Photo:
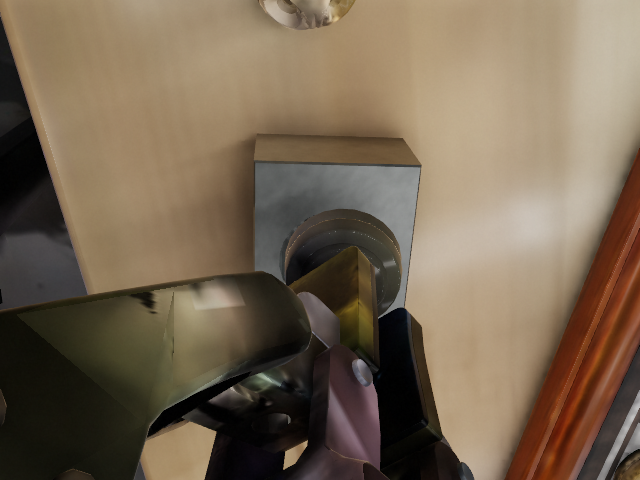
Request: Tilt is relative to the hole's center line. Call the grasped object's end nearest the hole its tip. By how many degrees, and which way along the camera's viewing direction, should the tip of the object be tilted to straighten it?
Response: 2.5° away from the camera
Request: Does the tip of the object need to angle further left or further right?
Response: Further left
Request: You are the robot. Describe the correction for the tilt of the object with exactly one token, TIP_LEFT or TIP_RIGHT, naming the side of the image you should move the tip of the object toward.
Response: TIP_LEFT
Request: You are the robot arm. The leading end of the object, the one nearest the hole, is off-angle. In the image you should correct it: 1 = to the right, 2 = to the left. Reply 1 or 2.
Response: 2
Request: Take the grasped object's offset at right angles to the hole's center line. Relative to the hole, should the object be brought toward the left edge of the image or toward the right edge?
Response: It should be brought toward the left edge.
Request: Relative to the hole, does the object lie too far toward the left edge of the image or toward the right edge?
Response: It lies too far toward the right edge.
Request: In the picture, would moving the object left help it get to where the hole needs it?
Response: Yes
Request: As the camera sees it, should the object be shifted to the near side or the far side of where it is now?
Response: the far side
